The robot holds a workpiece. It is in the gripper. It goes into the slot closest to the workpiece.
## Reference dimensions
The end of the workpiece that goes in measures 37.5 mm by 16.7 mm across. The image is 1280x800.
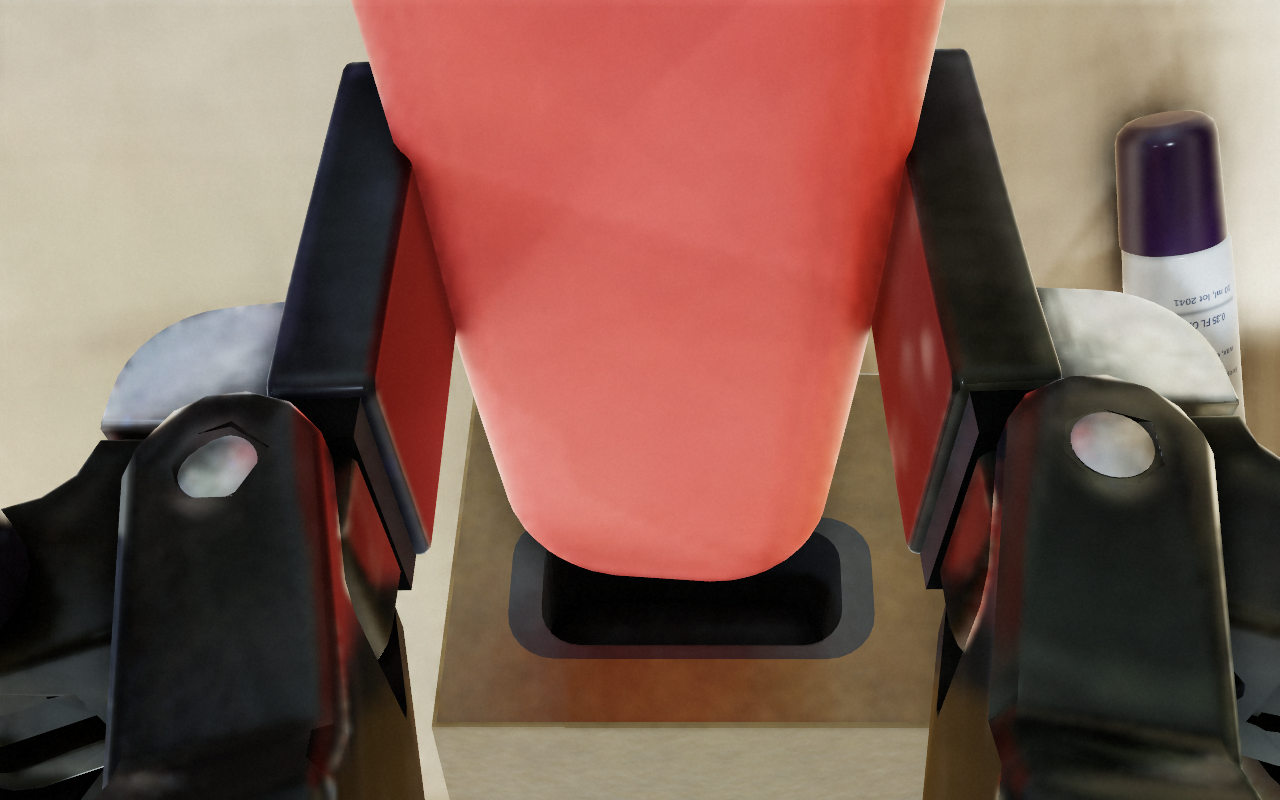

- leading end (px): (669, 533)
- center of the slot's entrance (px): (693, 584)
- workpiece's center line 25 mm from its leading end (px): (665, 415)
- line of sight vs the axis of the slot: 34 deg
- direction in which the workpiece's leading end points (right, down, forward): [0.04, 0.61, 0.79]

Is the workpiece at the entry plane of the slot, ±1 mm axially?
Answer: no
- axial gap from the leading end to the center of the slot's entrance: 6.7 mm
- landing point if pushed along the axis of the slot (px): (668, 564)
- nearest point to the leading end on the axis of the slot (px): (696, 553)

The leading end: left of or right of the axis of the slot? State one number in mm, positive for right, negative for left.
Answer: -3.4

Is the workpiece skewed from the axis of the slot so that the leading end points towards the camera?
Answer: no

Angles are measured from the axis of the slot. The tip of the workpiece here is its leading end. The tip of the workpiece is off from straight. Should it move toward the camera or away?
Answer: toward

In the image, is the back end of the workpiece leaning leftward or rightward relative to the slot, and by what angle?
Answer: Leftward, 3°

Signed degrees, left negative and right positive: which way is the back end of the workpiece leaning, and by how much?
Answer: -3°

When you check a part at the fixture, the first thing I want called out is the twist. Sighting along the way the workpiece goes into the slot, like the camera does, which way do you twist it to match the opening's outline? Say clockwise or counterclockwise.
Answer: counterclockwise

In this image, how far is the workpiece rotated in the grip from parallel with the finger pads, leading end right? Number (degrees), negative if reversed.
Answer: 0

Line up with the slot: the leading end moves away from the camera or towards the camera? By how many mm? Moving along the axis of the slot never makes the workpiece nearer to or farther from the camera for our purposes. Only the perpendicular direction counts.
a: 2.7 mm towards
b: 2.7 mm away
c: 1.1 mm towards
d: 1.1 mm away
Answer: a

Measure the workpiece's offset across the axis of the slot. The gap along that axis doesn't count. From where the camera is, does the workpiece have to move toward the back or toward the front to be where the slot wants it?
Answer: front

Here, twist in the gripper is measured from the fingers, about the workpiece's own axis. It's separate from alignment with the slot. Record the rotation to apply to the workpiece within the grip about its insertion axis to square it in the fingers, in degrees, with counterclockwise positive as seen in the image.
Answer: +5°
